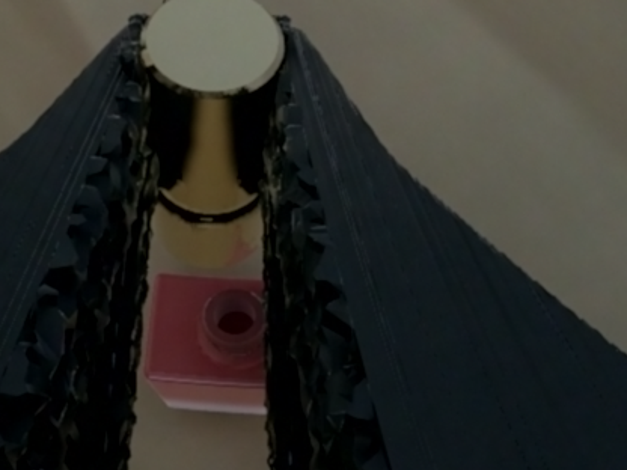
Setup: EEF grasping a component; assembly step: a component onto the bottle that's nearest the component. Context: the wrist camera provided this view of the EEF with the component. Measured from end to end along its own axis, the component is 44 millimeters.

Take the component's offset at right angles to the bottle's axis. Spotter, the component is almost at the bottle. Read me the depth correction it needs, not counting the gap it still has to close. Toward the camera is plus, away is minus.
+11 mm
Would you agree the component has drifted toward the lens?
No
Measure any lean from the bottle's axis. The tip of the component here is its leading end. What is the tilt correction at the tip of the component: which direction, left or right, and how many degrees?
Right, 4°
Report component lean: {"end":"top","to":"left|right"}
{"end":"top","to":"right"}
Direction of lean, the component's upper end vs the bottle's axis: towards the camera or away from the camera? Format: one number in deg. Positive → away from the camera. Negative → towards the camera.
3
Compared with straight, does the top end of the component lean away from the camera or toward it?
away
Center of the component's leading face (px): (210, 216)
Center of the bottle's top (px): (234, 315)
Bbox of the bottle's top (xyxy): [203, 288, 265, 344]
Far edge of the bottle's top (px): (229, 287)
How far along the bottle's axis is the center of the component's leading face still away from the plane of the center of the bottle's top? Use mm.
Hard to tell from nearly end-on: roughly 9 to 24 mm. A look from the side would settle it.
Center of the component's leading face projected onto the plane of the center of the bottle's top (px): (217, 258)
